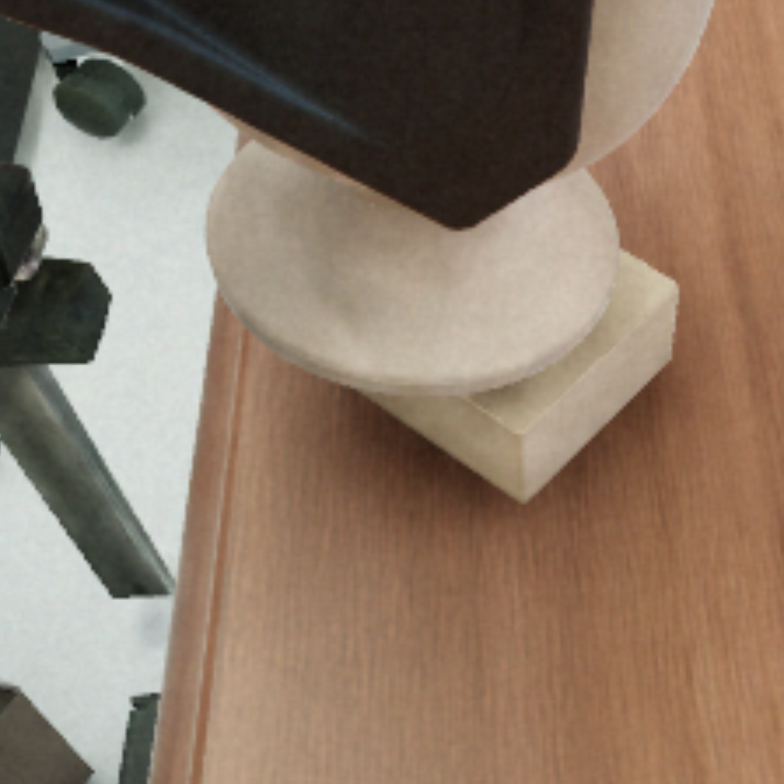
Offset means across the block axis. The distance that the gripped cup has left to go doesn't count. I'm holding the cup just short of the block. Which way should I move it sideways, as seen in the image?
Right.
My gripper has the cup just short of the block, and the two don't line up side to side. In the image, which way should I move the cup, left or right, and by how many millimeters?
Right, 8.5 mm
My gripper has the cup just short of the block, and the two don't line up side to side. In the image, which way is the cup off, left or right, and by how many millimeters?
Left, 8.5 mm
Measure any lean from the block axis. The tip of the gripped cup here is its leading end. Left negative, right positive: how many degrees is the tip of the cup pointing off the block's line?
-5°
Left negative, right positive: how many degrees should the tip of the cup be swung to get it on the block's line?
5°
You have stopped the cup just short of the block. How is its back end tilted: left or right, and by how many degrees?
Right, 5°
